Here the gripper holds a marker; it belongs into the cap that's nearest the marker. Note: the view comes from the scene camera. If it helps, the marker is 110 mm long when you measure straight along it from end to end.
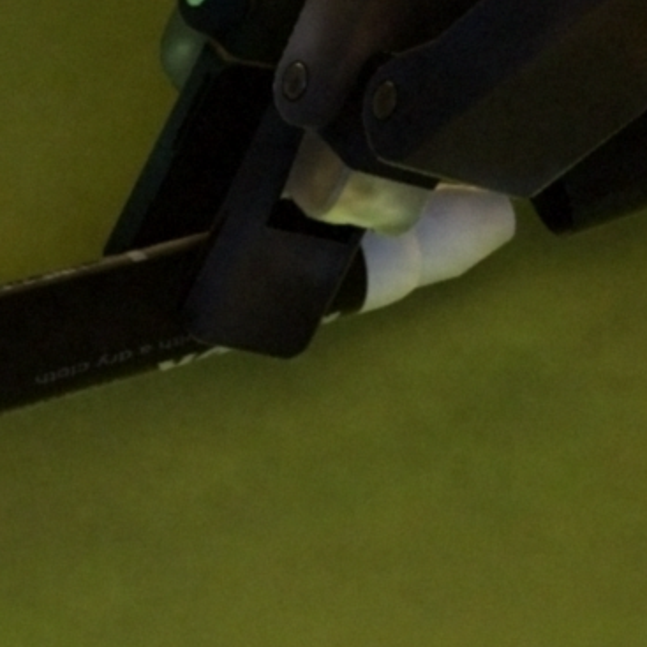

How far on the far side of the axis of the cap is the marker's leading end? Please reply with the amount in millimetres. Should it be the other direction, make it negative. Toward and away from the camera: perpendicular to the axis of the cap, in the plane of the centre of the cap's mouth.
8.3
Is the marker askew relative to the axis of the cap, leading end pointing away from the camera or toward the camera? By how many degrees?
8° away
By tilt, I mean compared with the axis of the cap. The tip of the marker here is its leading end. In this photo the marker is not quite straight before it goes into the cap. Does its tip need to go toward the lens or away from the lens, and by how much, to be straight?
Toward the lens, 8°
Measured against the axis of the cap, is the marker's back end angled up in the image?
Yes
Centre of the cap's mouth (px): (548, 191)
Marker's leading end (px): (501, 214)
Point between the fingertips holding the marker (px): (201, 313)
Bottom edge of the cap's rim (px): (568, 236)
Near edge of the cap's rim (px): (565, 183)
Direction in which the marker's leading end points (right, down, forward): [0.87, -0.26, 0.42]
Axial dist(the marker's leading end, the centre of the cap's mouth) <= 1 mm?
No
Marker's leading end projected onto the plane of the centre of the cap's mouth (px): (530, 201)
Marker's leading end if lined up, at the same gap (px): (519, 204)
